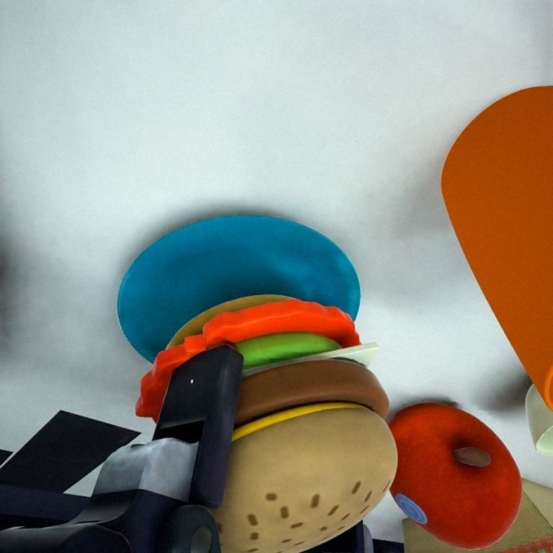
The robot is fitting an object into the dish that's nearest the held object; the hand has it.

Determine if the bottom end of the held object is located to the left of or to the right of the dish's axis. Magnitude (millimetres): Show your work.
Leading end at (245, 345), dish at (244, 318)
Gap along the axis ≈ 15.2 mm
Pushed straight in, it lands at (243, 316)
Its miss has a component of 0.8 px to the left
Scale that way ≈ 2.41 px/mm
Offset = 0.8 / 2.41 = 0.3 mm
Final answer: 0.3 mm left

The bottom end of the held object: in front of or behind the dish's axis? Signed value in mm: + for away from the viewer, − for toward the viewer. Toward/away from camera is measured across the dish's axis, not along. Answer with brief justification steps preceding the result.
Leading end at (245, 345), dish at (244, 318)
Gap along the axis ≈ 15.2 mm
Pushed straight in, it lands at (243, 316)
Its miss has a component of 2.0 px toward the viewer
Scale that way ≈ 1.64 px/mm
Offset = 2.0 / 1.64 = 1.2 mm
Final answer: -1.2

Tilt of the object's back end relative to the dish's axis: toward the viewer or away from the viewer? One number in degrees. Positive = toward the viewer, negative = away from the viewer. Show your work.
If it were straight, the object would be seen about 51° from end-on
It's seen about 57° from end-on
Its back end leans 57 - 51 = 6° away from the viewer, so its leading end points toward the viewer
Final answer: -6

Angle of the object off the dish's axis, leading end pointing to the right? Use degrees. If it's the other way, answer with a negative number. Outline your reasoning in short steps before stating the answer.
Leading end at (245, 345)
50 mm back along its center line: (283, 484)
If it were straight, that would be at (256, 485)
The difference has a component of 27.3 px to the right
At about 3.49 px/mm, that's 27.3 / 3.49 = 7.8 mm
Its back end leans asin(7.8 / 50) = 9° that way, so its leading end points to the left
Final answer: -9

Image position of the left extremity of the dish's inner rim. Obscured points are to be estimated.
(132, 328)

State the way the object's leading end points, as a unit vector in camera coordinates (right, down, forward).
[-0.28, -0.69, 0.67]
